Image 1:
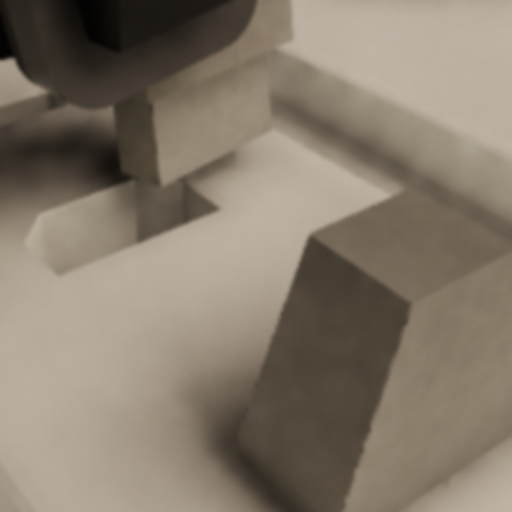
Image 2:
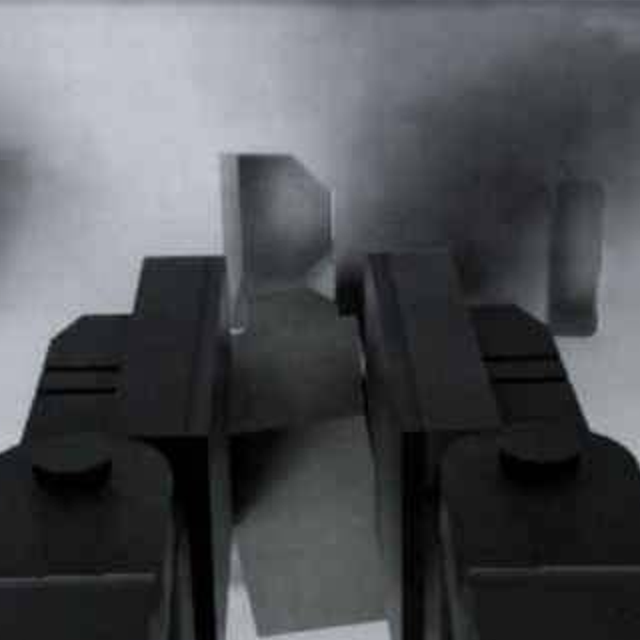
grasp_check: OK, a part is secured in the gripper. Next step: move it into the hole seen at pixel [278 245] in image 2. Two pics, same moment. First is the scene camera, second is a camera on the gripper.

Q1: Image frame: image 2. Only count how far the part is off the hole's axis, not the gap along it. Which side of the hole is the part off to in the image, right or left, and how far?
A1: Right, 4.3 mm
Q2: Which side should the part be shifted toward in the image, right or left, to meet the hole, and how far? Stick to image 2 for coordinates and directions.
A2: Left, 4.3 mm
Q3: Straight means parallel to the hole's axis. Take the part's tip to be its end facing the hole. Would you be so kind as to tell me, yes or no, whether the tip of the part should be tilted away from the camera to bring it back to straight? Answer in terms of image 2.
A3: No
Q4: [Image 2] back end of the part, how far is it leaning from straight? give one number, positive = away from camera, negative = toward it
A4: -3°
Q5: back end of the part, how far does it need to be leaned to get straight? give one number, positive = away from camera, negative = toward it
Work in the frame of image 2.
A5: +3°
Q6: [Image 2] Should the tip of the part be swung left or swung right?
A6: It should be swung right.
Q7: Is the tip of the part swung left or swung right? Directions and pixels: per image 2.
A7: It's swung left.
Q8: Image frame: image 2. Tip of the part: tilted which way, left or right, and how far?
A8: 6° to the left
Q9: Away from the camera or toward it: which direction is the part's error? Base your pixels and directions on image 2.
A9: Away from the camera.
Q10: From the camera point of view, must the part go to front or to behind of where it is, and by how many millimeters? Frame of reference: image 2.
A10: To front, 10.6 mm
